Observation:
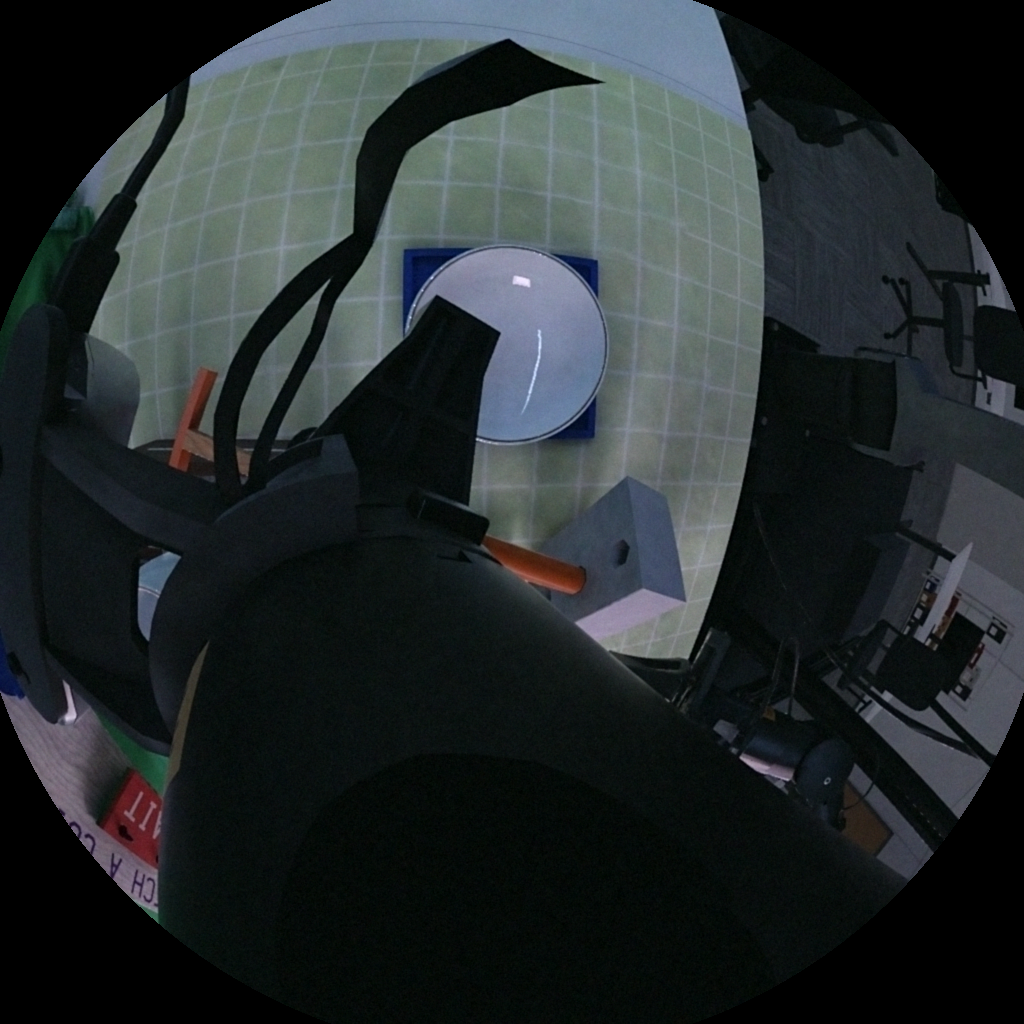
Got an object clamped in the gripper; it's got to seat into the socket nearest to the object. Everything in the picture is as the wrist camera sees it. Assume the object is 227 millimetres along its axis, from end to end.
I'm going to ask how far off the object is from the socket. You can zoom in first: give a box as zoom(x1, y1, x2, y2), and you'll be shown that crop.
zoom(440, 510, 630, 700)
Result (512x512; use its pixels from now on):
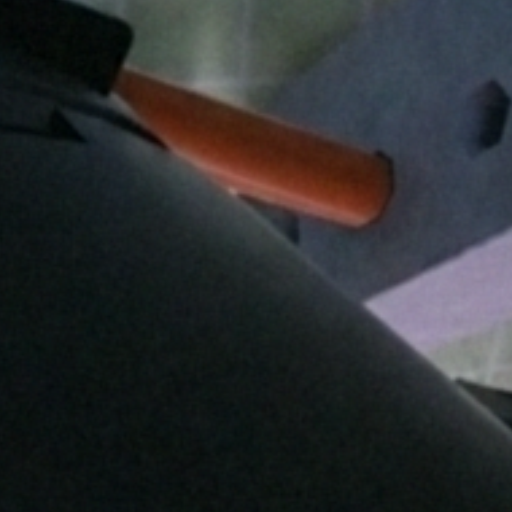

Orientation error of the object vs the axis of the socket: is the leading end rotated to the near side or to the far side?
far side

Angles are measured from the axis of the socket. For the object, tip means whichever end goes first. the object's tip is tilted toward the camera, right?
no

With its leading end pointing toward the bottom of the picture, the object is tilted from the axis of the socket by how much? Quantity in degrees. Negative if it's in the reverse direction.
0

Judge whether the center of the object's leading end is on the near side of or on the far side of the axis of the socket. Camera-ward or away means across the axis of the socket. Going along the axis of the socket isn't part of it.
near side

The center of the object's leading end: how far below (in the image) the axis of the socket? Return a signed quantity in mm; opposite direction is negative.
+0.5
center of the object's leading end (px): (365, 189)
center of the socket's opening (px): (370, 188)
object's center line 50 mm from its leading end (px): (186, 131)
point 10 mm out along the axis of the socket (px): (337, 178)
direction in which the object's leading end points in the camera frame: [0.81, 0.33, 0.48]
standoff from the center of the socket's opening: 9.4 mm
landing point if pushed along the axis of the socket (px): (397, 199)
